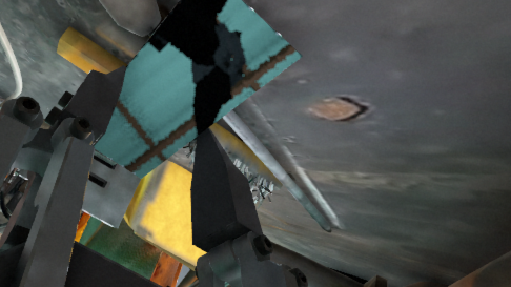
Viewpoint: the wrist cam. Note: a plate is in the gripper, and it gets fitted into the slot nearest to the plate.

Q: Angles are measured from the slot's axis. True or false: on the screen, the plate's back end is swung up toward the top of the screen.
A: True

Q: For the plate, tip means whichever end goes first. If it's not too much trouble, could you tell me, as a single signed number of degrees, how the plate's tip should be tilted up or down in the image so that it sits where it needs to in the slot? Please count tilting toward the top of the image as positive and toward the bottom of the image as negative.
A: +22°

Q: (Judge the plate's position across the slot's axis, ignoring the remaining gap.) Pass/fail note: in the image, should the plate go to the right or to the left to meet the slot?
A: To the left

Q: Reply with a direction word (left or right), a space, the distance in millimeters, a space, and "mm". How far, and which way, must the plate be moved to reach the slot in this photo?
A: left 2 mm

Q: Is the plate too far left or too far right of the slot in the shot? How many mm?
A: Right, 2 mm

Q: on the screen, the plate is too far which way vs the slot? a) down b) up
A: a

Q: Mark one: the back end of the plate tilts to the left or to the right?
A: right

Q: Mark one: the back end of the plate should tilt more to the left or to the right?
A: left
